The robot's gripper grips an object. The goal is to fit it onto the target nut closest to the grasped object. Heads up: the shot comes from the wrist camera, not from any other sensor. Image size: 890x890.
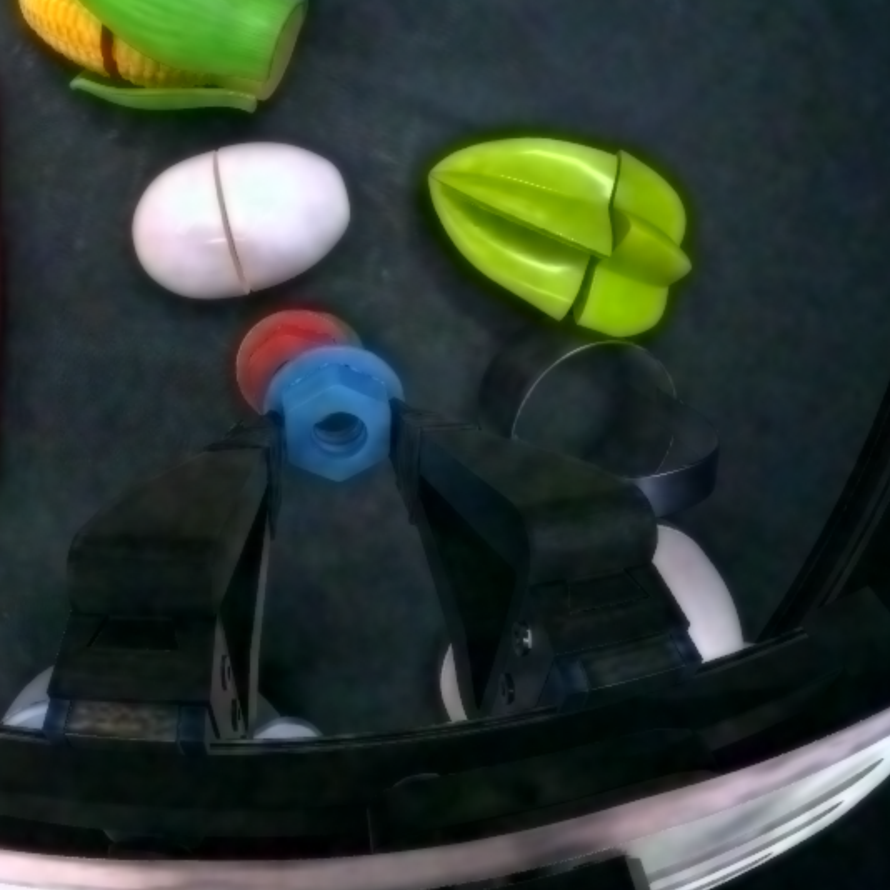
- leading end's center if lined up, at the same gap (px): (297, 399)
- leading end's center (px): (334, 406)
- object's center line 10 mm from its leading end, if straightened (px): (336, 421)
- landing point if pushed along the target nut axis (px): (331, 388)
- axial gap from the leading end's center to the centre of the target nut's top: 13 mm
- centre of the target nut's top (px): (297, 382)
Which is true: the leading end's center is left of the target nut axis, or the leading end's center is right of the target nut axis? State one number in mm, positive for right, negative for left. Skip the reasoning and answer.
+9
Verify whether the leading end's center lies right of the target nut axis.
yes
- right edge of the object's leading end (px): (403, 399)
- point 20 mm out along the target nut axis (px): (297, 410)
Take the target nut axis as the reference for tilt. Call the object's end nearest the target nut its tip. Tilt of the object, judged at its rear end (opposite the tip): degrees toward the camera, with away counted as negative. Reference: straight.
-11°
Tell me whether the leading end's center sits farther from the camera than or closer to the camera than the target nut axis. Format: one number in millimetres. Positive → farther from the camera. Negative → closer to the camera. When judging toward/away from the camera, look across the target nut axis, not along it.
+3
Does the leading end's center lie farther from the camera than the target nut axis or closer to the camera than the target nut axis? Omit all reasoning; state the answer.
farther
